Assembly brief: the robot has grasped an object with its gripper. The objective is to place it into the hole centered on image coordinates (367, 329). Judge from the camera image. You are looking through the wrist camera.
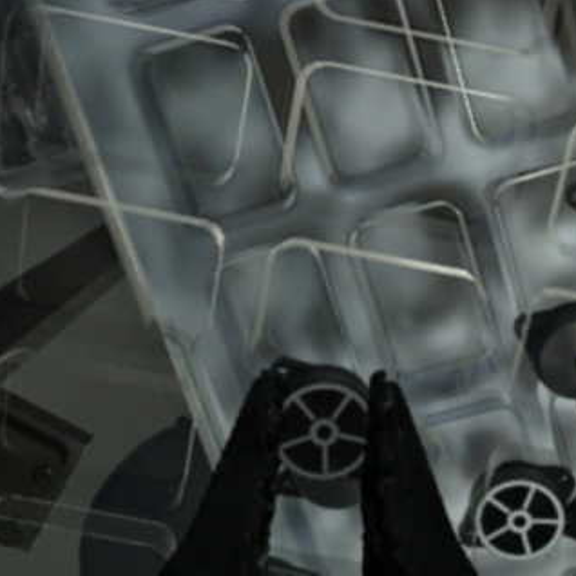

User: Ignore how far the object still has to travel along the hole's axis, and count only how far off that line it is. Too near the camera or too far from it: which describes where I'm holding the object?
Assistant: Too far from it.
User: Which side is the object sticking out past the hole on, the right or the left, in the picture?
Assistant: left
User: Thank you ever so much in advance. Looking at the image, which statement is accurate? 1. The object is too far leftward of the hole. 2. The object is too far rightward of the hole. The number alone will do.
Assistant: 1
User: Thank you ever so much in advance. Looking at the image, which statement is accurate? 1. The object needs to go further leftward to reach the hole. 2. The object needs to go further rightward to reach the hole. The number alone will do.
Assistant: 2
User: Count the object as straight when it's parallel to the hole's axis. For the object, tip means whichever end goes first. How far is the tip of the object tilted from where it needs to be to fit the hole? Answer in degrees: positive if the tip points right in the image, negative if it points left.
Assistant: -6°
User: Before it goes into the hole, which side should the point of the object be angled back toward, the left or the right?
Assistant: It should be angled back toward the right.
